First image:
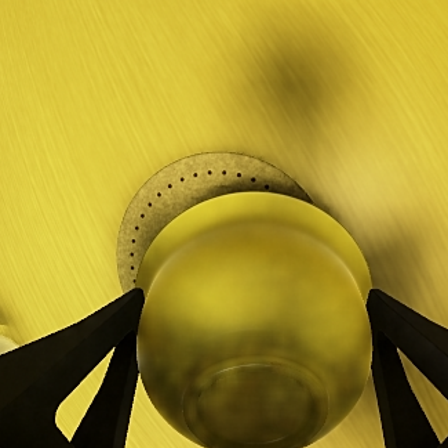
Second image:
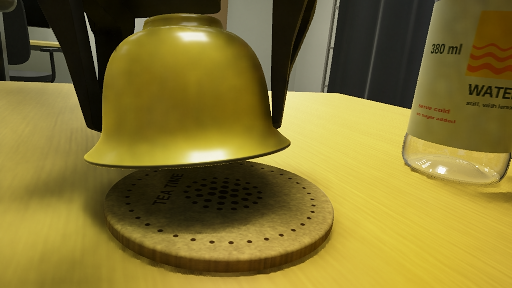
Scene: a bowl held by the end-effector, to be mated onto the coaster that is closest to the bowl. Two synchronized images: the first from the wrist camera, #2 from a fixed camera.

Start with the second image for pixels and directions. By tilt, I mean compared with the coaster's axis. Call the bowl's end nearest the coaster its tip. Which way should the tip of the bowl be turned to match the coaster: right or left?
Left
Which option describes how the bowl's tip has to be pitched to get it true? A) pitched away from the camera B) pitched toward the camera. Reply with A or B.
A
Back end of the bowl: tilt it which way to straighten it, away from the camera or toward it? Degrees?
Toward the camera, 7.8°
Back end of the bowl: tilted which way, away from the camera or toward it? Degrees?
Away from the camera, 7.8°
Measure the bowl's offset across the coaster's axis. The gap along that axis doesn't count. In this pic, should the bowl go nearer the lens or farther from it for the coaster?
Nearer
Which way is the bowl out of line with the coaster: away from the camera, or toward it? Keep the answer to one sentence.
It is out of line away from the camera.
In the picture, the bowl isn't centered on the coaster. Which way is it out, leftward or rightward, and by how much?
Leftward, 15 mm
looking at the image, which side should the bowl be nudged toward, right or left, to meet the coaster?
right
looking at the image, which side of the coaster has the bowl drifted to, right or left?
left
